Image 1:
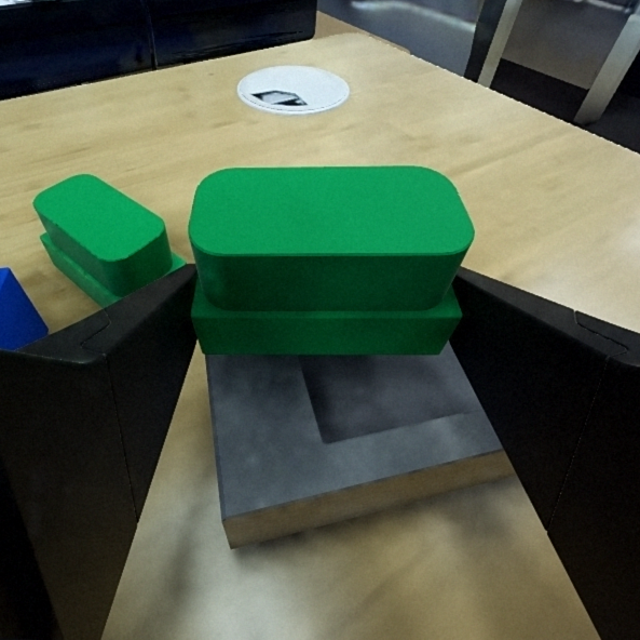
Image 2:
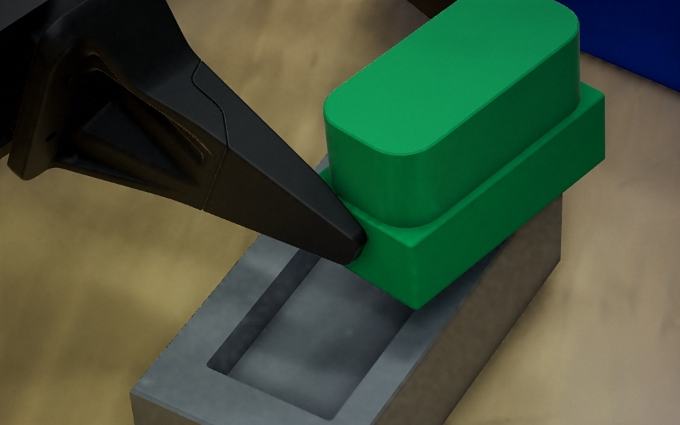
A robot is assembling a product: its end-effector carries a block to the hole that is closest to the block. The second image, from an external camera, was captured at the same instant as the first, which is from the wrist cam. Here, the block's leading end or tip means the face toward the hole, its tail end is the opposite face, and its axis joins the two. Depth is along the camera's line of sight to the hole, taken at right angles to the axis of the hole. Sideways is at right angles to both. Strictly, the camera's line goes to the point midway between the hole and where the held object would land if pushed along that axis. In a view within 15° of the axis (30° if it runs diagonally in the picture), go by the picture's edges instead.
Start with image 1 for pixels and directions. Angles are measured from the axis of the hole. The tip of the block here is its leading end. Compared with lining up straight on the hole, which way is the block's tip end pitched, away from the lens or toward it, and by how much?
Away from the lens, 4°
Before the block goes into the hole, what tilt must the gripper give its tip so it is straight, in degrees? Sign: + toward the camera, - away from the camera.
+4°
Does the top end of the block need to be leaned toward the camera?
No
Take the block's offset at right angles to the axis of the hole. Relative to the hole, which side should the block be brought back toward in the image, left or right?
Right
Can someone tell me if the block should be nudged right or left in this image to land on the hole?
It should be nudged right.
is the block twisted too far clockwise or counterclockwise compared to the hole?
clockwise
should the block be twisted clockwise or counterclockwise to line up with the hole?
counterclockwise
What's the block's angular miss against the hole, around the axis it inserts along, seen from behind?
13 degrees clockwise
